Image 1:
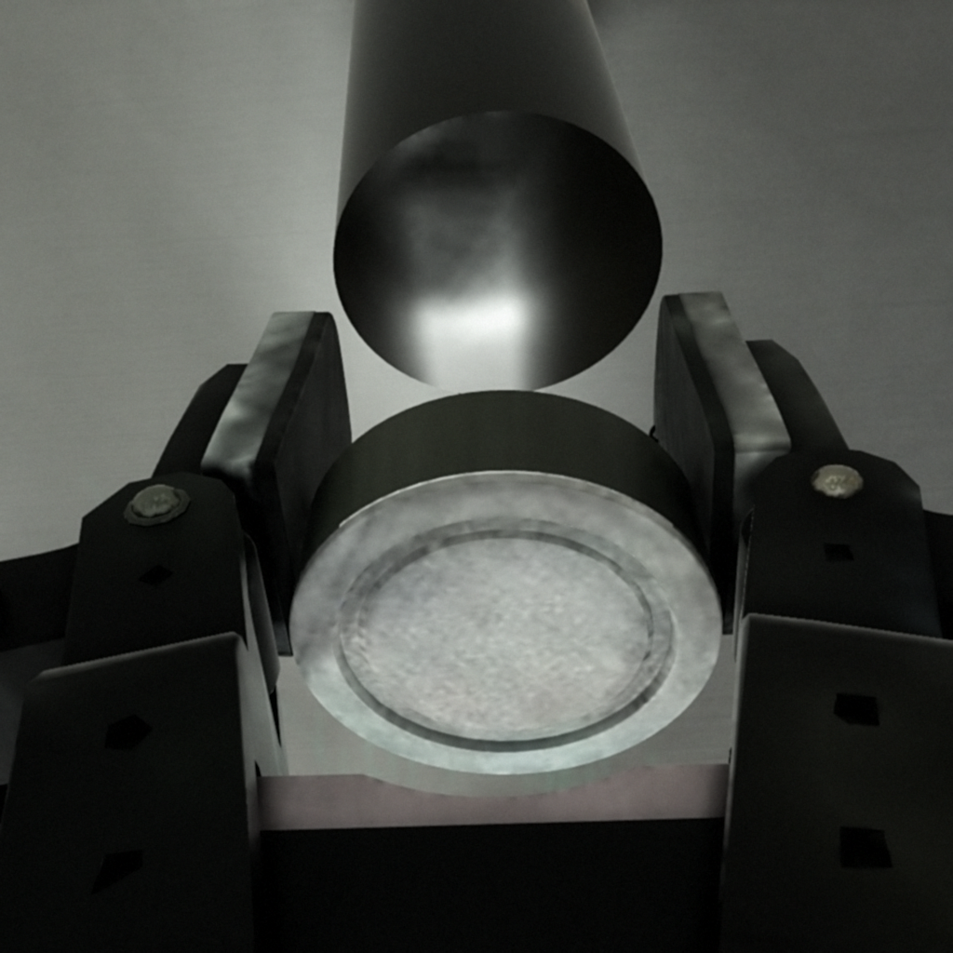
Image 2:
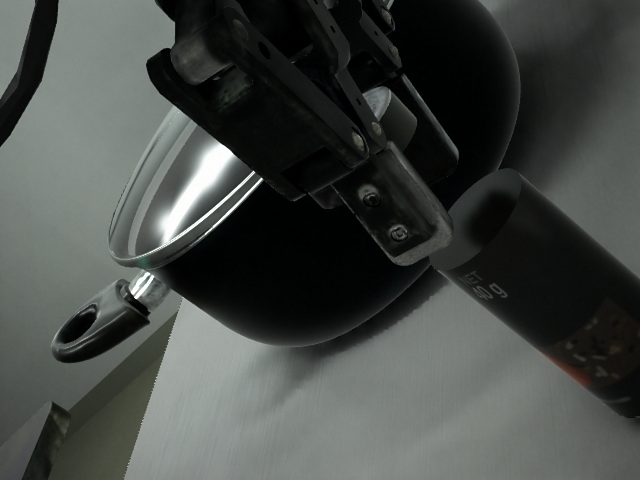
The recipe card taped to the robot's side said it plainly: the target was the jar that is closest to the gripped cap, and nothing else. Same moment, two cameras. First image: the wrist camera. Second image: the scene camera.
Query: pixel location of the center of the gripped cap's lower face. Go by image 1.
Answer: (503, 552)
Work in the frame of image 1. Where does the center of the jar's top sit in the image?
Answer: (498, 269)
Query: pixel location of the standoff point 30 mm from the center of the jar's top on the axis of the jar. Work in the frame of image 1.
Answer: (518, 433)
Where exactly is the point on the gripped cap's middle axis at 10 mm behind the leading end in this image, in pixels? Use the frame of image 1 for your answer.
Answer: (504, 624)
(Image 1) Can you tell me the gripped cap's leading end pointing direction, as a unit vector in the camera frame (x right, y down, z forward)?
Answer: [0.01, -0.63, 0.77]
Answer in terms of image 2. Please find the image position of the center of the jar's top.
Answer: (473, 218)
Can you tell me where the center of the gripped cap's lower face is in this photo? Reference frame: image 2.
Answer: (367, 161)
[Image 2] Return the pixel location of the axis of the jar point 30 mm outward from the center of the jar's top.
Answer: (405, 161)
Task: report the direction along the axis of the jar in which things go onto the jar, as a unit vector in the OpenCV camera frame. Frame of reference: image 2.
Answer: [0.75, 0.58, 0.32]
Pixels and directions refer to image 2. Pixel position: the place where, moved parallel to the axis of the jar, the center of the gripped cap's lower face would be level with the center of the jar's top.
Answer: (452, 231)
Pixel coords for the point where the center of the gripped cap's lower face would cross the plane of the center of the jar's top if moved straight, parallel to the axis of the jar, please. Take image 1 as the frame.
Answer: (483, 332)
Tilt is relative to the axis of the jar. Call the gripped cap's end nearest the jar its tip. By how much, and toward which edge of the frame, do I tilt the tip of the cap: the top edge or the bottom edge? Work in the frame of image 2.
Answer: 6° toward the top edge
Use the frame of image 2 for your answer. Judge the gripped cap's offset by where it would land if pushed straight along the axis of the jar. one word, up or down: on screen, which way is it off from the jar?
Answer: down
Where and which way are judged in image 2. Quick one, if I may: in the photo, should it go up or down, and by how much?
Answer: Up, 7.4 mm
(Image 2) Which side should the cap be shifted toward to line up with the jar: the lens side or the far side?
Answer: the lens side
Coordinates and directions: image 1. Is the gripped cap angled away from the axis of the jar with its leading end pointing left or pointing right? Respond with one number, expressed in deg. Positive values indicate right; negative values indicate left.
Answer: 3
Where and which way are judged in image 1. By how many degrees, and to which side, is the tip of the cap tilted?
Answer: 3° to the right
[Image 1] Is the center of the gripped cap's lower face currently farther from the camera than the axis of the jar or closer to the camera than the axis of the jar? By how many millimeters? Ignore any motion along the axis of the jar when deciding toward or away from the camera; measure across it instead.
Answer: 9.3 mm farther
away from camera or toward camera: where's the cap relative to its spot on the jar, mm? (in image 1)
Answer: away from camera, 9.3 mm
